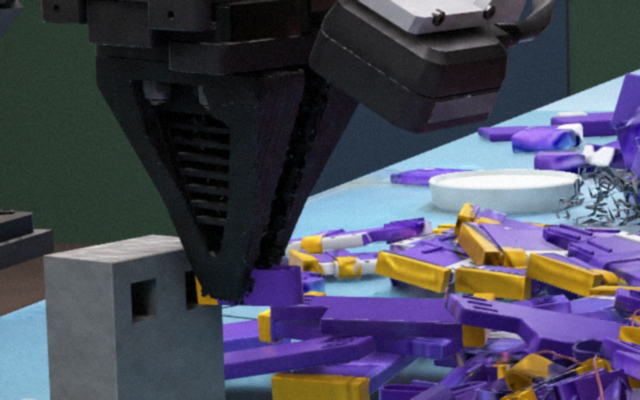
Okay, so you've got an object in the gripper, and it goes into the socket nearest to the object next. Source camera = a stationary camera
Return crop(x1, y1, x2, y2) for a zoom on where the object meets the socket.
crop(170, 200, 340, 370)
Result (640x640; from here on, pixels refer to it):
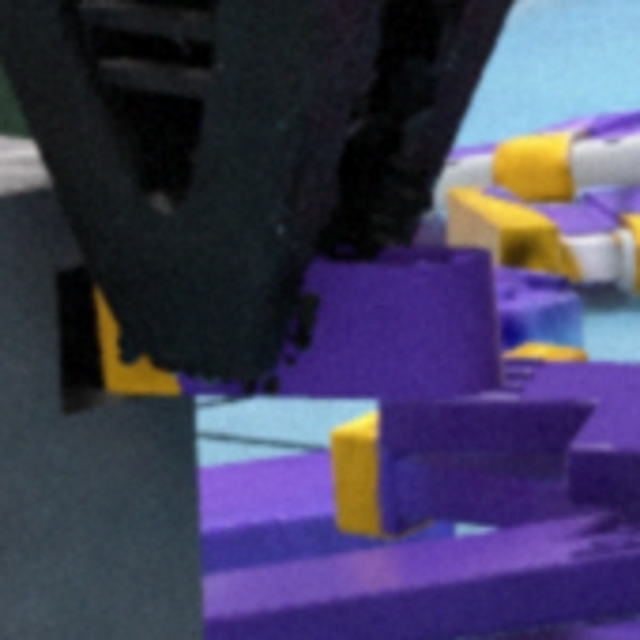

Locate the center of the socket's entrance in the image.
(103, 333)

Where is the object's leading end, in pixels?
(114, 317)

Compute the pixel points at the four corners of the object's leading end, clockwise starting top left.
(79, 258), (135, 245), (148, 376), (92, 390)

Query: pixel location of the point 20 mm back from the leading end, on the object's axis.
(294, 321)

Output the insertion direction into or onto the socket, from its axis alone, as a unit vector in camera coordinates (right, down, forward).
[-0.78, -0.06, 0.63]

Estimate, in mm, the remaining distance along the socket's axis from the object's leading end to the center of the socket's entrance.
3 mm

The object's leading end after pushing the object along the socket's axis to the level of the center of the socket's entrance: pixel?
(84, 314)

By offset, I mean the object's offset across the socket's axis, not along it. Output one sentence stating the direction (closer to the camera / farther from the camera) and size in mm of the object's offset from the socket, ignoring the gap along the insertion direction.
The object is 3 mm closer to the camera.

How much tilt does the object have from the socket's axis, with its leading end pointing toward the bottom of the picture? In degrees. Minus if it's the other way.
4

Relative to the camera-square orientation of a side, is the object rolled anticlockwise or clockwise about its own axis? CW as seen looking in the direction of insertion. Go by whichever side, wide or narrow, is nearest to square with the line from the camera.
Anticlockwise
